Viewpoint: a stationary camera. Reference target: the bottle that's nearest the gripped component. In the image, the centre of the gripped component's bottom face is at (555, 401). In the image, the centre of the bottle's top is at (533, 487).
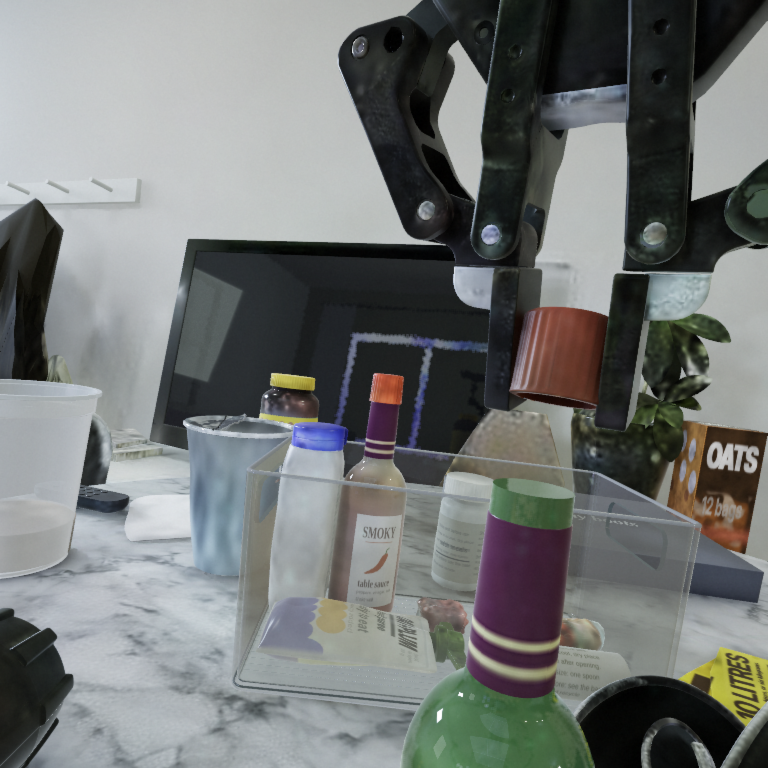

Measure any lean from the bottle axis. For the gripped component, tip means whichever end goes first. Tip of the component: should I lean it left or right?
Right.
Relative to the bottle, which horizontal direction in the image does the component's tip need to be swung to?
Right
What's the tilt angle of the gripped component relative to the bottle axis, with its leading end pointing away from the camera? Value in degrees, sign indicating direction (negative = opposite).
-8
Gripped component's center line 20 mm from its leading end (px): (569, 325)
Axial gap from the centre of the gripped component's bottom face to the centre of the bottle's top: 23 mm
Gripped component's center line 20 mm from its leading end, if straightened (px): (565, 323)
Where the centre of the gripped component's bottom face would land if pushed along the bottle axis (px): (544, 488)
